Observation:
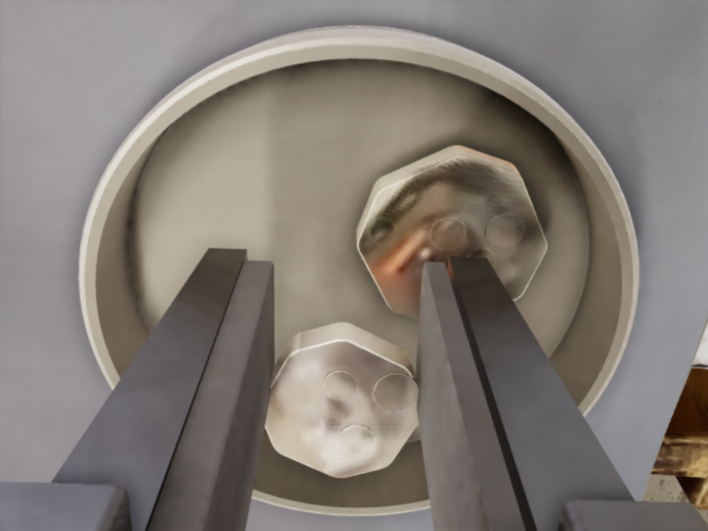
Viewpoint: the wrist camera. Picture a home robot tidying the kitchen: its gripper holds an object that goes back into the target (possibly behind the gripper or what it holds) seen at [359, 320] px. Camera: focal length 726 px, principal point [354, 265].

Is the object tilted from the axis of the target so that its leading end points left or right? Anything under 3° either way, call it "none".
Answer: none
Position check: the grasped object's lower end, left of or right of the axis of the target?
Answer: Left
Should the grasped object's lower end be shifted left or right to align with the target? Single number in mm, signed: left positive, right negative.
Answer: -2.2
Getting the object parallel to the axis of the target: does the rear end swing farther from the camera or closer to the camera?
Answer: Farther
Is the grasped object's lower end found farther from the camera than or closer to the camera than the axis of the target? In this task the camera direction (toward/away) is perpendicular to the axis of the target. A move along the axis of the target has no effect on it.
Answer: Farther
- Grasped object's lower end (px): [341, 391]
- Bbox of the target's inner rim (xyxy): [96, 58, 622, 507]
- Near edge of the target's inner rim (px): [360, 55]
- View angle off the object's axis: 33°
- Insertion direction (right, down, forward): [-0.01, -0.48, 0.88]
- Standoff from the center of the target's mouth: 10.1 mm
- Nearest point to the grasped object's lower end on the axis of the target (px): [361, 369]
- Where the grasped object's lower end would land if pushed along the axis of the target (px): [342, 341]
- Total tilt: 6°
